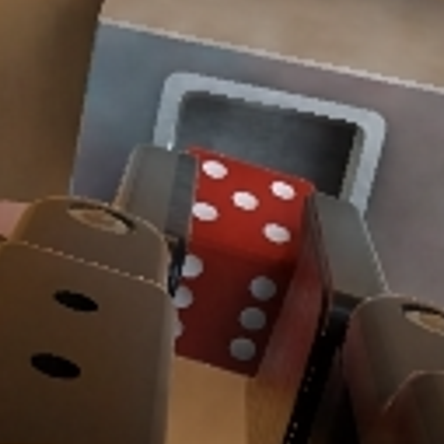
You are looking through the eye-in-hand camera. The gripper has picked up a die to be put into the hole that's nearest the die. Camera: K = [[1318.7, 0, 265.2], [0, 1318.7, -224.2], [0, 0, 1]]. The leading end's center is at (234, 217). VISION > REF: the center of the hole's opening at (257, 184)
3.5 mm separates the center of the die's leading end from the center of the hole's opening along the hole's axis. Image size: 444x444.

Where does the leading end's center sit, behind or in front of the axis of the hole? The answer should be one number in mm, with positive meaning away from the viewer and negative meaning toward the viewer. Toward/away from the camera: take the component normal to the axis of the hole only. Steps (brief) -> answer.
Leading end at (234, 217), hole at (257, 184)
Gap along the axis ≈ 3.5 mm
Pushed straight in, it lands at (237, 197)
Its miss has a component of 16.2 px away from the viewer
Scale that way ≈ 7.3 px/mm
Offset = 16.2 / 7.3 = 2.2 mm
=> 2.2
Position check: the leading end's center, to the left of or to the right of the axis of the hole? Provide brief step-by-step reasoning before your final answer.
Leading end at (234, 217), hole at (257, 184)
Gap along the axis ≈ 3.5 mm
Pushed straight in, it lands at (237, 197)
Its miss has a component of 18.3 px to the left
Scale that way ≈ 8.78 px/mm
Offset = 18.3 / 8.78 = 2.1 mm
=> Left
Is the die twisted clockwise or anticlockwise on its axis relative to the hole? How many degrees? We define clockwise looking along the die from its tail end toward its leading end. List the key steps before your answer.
Across its leading end, its midline runs from (168, 197) to (299, 236)
Matched to the hole, that would run from (167, 201) to (301, 232)
So it's rolled about 5° clockwise
=> Clockwise, 5 degrees
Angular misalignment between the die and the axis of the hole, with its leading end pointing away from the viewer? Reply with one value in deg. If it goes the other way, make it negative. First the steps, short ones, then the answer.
Leading end at (234, 217)
10 mm back along its center line: (222, 273)
If it were straight, that would be at (224, 279)
The difference has a component of 4.6 px toward the viewer
At about 7.74 px/mm, that's 4.6 / 7.74 = 0.6 mm
Its tail end leans asin(0.6 / 10) = 3° that way, so its leading end points away from the viewer
=> 3
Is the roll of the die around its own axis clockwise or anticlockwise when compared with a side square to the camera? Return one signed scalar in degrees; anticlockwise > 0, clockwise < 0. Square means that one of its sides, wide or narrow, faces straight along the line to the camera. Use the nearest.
-6
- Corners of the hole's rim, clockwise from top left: (180, 86), (369, 125), (330, 277), (150, 240)
